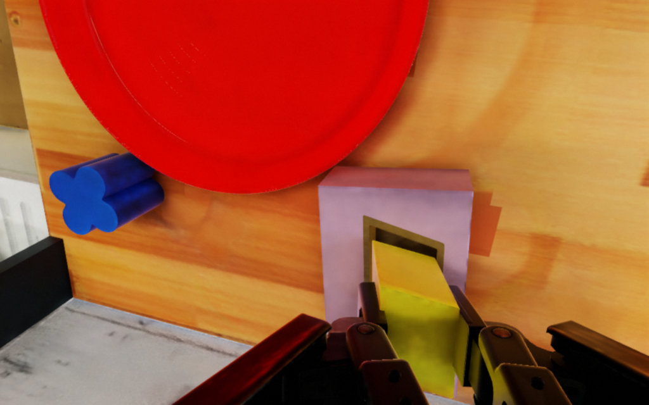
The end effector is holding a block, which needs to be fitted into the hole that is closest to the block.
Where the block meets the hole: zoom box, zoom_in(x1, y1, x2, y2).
zoom_in(310, 205, 510, 405)
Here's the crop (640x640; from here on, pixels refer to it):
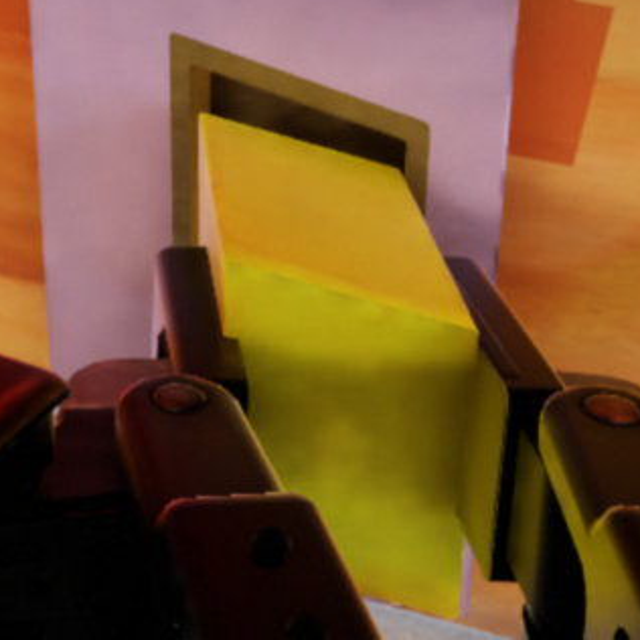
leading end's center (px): (296, 266)
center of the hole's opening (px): (294, 232)
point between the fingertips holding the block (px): (310, 318)
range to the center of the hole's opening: 18.9 cm
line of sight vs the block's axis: 31 degrees
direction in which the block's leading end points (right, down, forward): [0.04, -0.31, 0.95]
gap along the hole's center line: 4.0 mm
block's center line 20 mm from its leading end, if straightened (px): (282, 352)
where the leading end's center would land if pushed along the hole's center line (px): (299, 250)

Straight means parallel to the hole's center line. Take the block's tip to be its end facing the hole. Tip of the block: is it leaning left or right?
Left.

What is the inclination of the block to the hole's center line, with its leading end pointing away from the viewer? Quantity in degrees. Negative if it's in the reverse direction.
4

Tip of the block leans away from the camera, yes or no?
Yes

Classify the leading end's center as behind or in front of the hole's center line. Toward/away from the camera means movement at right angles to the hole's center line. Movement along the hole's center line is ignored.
behind
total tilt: 13 degrees
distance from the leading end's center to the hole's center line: 3.0 mm
